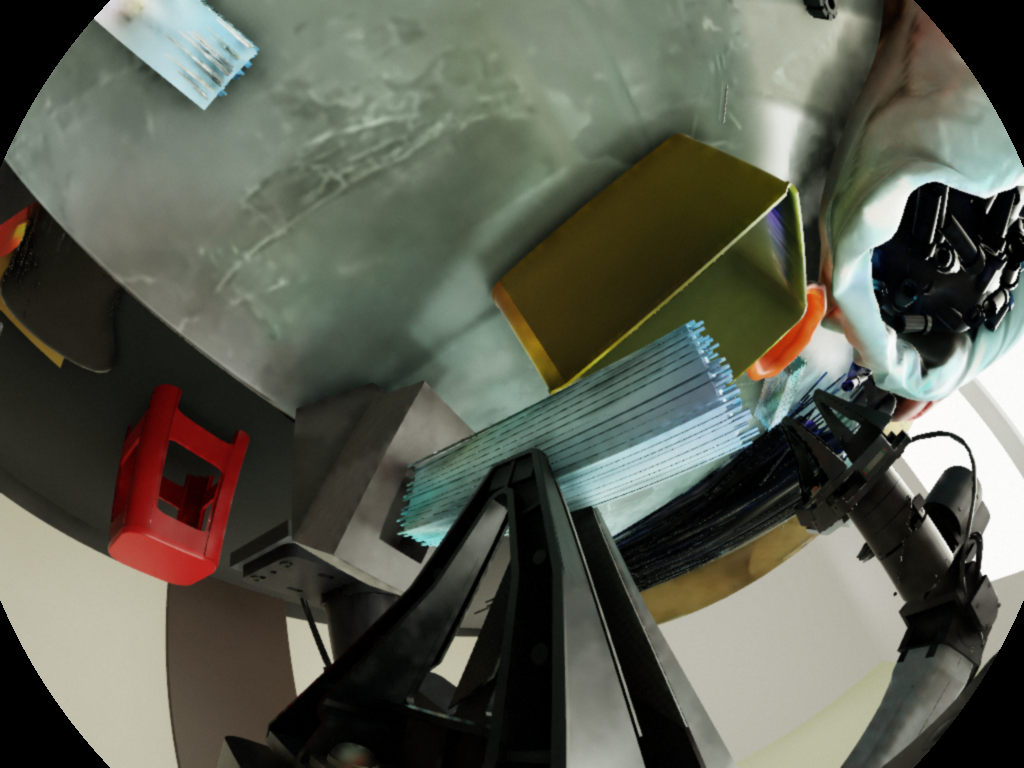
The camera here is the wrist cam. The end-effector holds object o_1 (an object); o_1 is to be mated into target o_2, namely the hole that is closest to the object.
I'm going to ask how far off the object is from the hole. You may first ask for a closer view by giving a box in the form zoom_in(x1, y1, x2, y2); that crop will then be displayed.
zoom_in(290, 300, 690, 700)
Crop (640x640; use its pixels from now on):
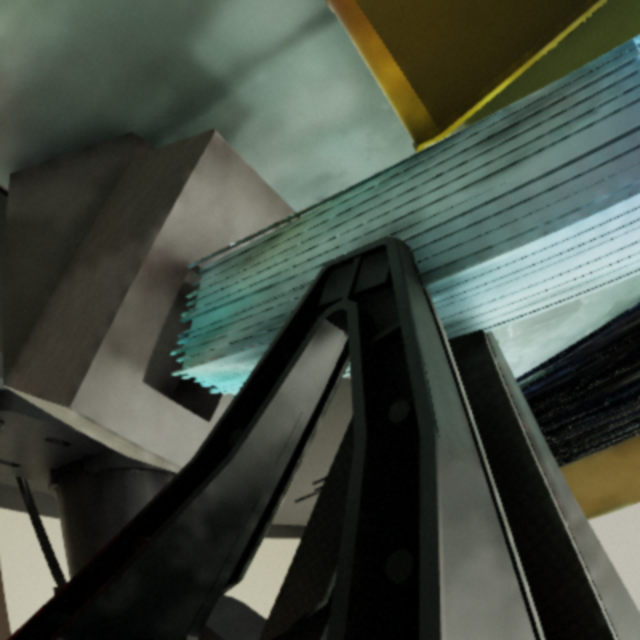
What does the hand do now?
Swing the object's rear end 14° toward the bottom of the picture, pivoting on its leading end. Roll it 5° clockwise, as seen from its rear end. Shift the object 2 mm toward the bottom of the picture. Then guide it straight in.
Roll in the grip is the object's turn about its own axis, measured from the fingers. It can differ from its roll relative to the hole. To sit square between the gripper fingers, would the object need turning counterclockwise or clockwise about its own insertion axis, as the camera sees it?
Clockwise
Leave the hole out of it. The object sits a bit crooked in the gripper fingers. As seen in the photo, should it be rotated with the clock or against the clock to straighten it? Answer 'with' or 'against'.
with
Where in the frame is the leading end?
(210,334)
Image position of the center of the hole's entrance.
(200,343)
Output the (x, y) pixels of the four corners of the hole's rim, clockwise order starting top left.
(192,261), (255,312), (210,423), (136,378)
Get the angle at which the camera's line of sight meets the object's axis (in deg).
40°
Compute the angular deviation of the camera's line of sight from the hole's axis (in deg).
38°
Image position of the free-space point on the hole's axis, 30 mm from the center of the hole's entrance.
(306,347)
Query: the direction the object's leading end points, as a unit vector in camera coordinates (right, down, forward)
[-0.75, 0.44, 0.49]
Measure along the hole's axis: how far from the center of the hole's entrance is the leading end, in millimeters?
4 mm
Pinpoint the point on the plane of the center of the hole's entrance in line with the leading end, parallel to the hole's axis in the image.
(198,334)
